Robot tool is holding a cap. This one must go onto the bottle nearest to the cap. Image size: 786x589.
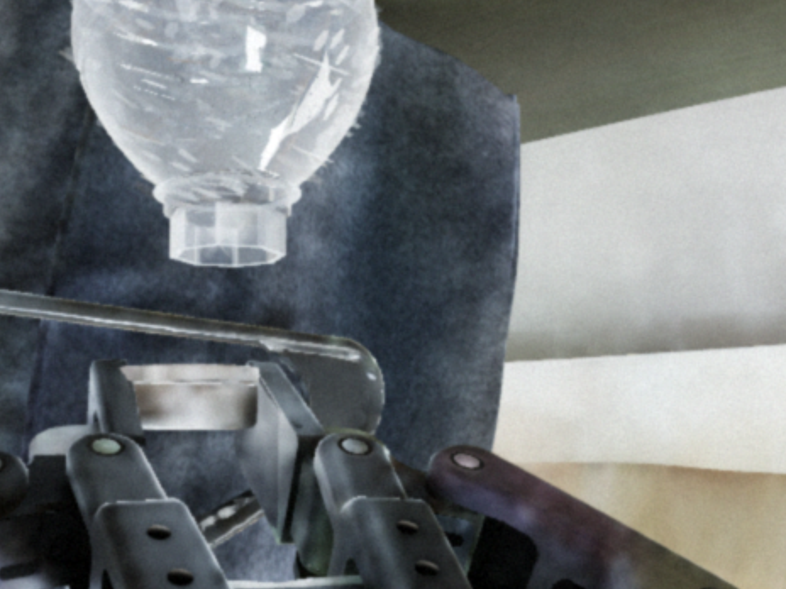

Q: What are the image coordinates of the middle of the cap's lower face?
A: (188, 368)
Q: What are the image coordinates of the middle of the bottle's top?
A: (227, 256)
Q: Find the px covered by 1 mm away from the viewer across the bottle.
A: 1.0
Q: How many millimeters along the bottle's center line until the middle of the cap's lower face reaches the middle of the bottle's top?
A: 22 mm
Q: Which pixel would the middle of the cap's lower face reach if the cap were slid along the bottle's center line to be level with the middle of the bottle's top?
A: (189, 260)
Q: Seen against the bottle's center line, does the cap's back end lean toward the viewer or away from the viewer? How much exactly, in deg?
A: 0 degrees
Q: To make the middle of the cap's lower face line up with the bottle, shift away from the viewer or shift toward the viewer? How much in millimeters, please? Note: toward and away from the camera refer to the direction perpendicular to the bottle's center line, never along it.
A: 5 mm toward
